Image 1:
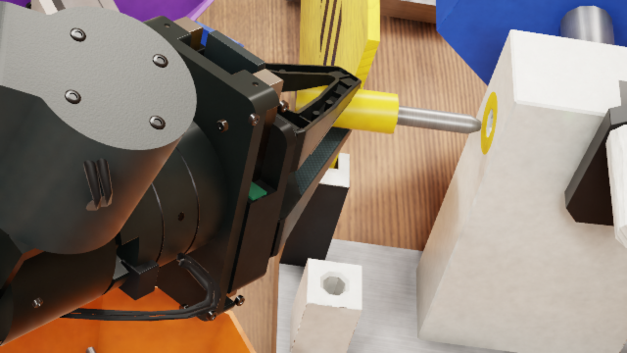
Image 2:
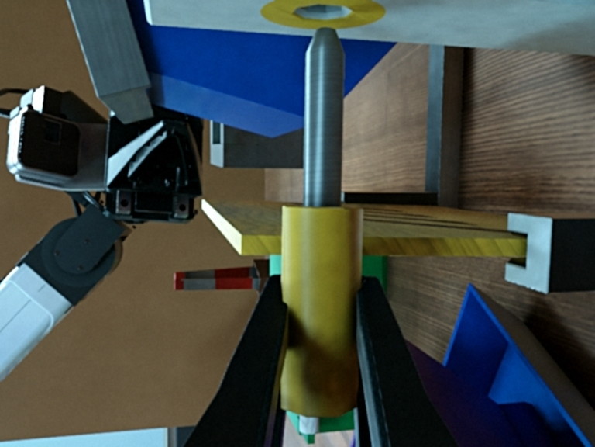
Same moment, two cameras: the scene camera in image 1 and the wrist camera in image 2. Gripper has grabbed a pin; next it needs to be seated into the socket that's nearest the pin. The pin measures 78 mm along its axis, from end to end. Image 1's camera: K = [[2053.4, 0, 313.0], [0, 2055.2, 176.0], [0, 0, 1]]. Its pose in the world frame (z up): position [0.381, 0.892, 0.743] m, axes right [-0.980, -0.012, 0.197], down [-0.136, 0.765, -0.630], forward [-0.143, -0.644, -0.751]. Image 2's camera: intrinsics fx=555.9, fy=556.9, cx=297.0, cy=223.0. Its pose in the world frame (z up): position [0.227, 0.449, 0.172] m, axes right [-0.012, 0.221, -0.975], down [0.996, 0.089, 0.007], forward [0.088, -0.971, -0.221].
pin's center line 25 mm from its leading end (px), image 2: (323, 152)
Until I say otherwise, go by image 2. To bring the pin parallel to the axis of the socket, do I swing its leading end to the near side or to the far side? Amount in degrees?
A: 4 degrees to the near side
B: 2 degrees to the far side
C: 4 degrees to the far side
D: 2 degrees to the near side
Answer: D
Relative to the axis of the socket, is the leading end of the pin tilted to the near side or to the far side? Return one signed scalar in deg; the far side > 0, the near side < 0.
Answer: +2
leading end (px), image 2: (325, 29)
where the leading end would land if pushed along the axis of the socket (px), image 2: (326, 10)
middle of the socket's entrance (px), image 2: (322, 13)
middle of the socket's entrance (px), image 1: (489, 123)
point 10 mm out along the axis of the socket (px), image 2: (321, 62)
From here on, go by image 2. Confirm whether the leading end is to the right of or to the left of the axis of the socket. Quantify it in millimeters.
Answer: 1 mm right
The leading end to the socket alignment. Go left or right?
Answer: left
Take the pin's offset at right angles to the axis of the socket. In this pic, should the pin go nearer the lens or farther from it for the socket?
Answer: Farther
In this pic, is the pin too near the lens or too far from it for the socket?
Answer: Too near
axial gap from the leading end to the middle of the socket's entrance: 4 mm
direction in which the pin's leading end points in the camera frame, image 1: [0.98, 0.12, 0.17]
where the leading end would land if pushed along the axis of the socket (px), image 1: (489, 127)
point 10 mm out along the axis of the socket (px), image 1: (465, 119)
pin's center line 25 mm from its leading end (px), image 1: (420, 118)
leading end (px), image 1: (480, 125)
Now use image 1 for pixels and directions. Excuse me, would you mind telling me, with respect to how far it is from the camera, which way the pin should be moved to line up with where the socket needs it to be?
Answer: Farther from the camera
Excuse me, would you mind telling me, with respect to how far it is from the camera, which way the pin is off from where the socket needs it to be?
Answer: Too near the camera
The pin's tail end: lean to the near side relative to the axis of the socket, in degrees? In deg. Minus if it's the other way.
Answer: +2
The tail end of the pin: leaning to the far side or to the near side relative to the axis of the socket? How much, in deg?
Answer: 2 degrees to the near side
